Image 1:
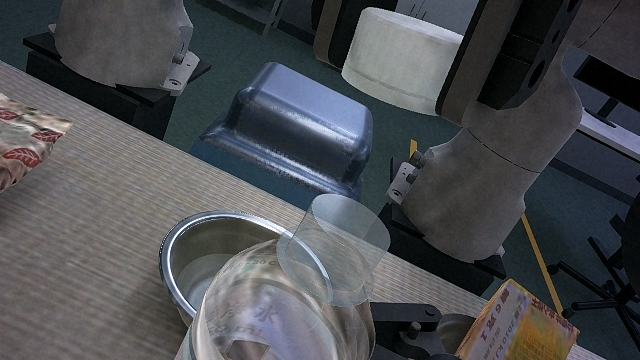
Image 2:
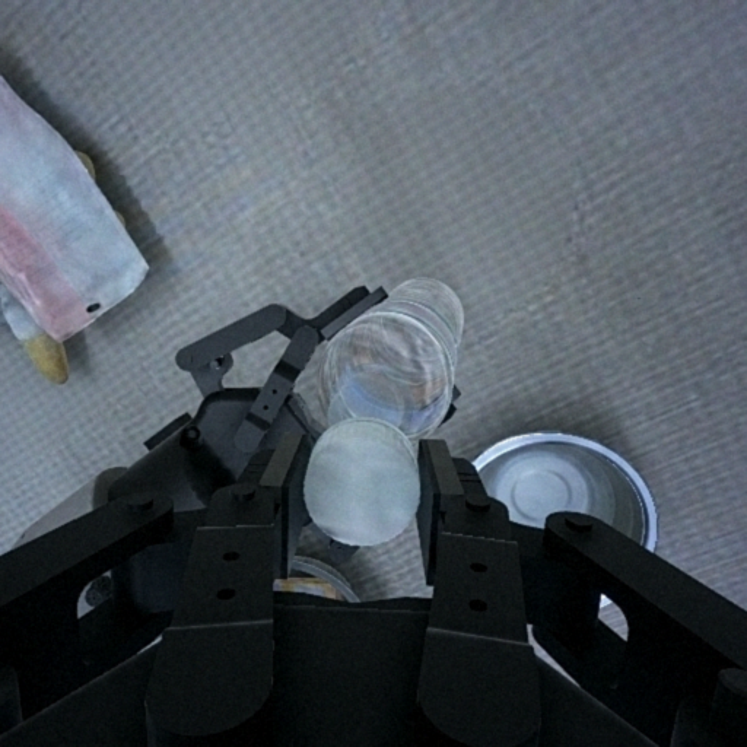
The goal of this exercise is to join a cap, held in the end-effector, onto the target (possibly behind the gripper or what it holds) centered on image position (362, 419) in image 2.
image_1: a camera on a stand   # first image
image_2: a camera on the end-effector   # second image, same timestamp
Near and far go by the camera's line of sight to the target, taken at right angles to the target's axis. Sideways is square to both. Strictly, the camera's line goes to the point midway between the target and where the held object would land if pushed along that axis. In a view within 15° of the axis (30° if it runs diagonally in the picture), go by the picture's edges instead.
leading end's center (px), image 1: (399, 91)
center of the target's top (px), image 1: (351, 221)
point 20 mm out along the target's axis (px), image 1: (386, 165)
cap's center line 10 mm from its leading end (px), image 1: (414, 52)
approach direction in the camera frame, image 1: [-0.42, 0.78, 0.46]
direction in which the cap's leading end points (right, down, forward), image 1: [-0.28, 0.85, 0.44]
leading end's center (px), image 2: (363, 469)
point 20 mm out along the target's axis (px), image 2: (350, 441)
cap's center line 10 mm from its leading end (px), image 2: (361, 483)
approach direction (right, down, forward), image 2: [0.18, -0.26, 0.95]
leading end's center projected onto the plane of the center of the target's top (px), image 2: (384, 423)
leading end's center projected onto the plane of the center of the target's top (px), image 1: (334, 203)

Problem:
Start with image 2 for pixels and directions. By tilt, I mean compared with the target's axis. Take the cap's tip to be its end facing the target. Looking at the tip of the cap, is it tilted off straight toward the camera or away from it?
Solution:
Away

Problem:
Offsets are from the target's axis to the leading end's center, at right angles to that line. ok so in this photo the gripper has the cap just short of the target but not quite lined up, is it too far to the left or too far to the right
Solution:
too far to the right

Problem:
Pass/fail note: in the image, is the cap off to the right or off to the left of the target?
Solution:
Off to the right
